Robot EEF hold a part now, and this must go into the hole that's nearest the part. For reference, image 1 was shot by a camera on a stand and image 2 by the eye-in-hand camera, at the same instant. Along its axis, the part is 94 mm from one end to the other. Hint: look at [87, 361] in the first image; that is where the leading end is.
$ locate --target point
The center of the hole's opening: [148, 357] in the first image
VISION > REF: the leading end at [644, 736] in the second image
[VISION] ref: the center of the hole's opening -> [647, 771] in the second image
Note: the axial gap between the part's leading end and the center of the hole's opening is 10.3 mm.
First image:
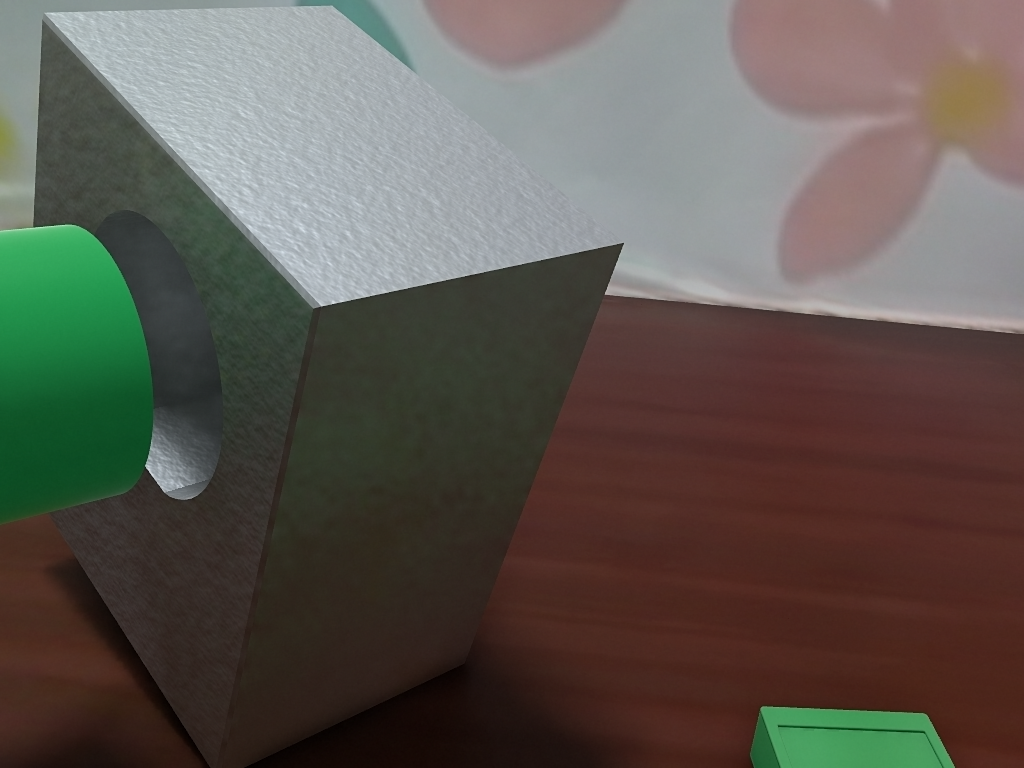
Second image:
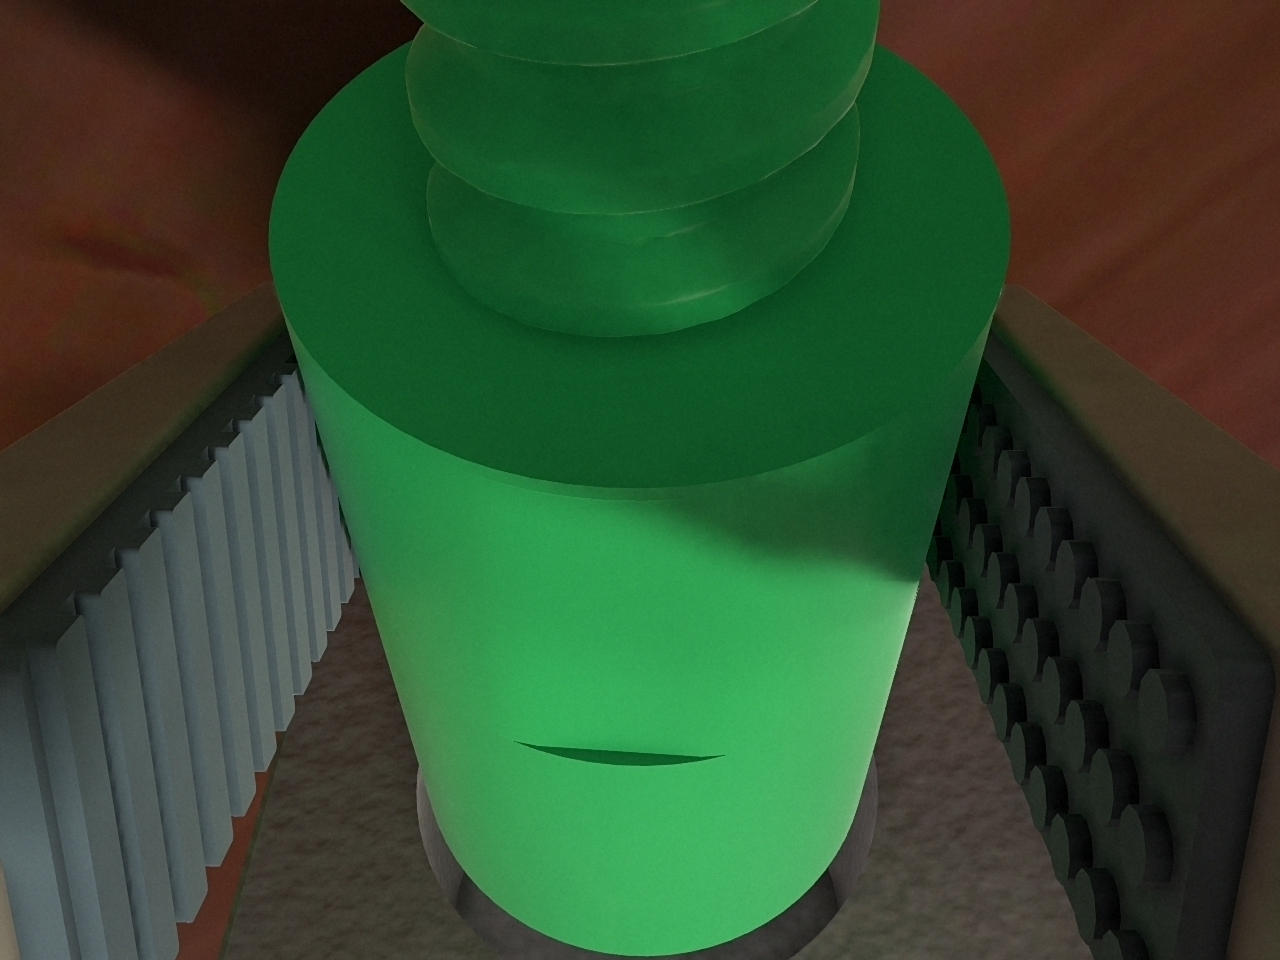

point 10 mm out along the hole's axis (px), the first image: [88, 370]
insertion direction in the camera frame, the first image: [0.74, -0.22, 0.63]
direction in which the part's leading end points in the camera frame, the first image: [0.73, -0.18, 0.66]
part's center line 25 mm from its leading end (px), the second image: [643, 594]
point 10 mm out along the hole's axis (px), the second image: [647, 720]
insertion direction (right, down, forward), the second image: [0.00, 0.65, 0.76]
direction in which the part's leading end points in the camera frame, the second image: [0.01, 0.61, 0.79]
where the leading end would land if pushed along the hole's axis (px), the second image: [644, 788]
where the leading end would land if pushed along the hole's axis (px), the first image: [150, 348]
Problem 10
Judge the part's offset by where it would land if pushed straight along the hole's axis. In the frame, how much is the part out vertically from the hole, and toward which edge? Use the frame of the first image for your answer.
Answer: 1.4 mm, toward the top edge
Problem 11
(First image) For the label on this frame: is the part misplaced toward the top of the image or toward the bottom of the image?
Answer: Top
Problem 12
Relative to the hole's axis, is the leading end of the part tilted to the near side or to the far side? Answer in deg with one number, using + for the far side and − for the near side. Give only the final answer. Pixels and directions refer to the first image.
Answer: 2
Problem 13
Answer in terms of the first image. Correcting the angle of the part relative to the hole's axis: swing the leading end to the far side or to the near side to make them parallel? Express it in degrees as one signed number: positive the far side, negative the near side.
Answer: -2
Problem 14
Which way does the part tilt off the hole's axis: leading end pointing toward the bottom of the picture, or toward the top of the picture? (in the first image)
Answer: down
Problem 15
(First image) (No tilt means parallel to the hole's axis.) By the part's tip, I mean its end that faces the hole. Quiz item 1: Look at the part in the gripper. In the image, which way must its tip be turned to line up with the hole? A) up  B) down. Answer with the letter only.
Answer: A
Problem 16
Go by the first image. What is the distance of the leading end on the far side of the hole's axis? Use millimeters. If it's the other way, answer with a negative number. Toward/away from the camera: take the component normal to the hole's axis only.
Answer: -1.4
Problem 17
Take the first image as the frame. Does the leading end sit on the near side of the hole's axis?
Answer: yes
